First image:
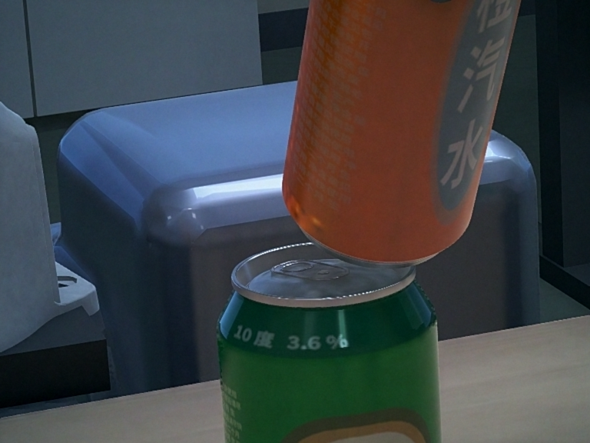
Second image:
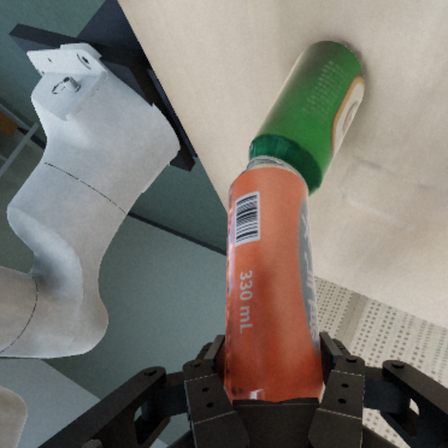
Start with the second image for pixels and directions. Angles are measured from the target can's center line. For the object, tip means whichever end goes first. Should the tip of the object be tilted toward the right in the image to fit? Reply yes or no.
yes
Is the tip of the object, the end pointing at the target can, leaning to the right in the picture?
No
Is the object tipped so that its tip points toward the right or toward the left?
Its tip points toward the left.
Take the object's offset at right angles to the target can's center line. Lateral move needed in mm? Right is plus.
4.9 mm
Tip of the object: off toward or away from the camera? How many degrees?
Away, 13°
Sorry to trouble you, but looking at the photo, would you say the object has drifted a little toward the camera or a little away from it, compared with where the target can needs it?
toward
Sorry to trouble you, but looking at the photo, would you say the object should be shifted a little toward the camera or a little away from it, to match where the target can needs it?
away
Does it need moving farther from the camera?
Yes.
